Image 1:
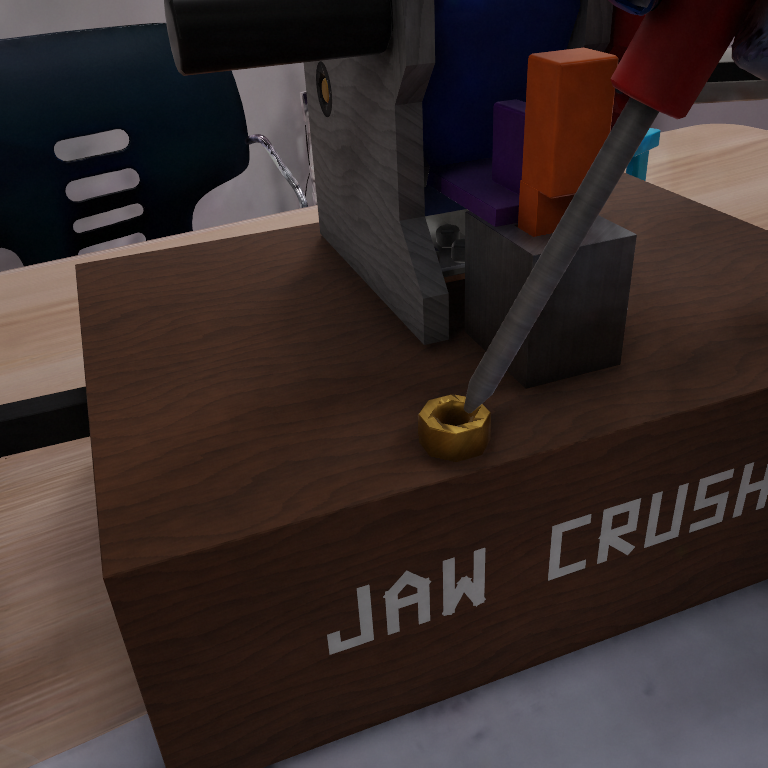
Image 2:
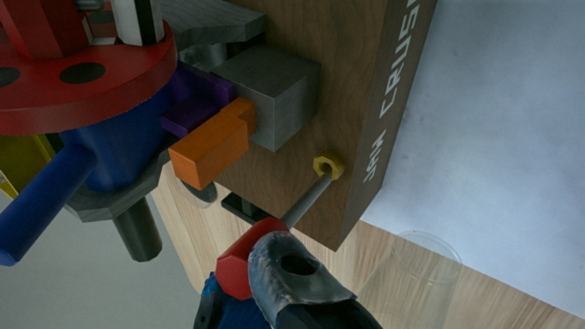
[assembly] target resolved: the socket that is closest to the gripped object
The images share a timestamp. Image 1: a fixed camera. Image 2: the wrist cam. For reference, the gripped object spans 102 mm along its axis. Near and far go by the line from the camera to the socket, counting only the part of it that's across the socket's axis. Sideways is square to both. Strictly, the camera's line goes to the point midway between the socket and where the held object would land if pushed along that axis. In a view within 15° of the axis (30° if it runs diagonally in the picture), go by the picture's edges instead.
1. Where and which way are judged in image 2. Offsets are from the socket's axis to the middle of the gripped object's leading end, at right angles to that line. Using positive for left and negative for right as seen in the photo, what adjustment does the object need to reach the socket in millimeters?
+3.8 mm

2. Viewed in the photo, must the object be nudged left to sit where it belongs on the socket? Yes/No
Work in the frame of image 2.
Yes

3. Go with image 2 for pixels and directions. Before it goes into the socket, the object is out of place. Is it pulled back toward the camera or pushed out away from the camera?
Pulled back

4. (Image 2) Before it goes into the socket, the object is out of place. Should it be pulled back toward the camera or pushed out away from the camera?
Pushed out

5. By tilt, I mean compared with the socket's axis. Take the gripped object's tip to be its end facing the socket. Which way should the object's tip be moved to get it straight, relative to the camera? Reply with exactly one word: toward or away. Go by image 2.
toward
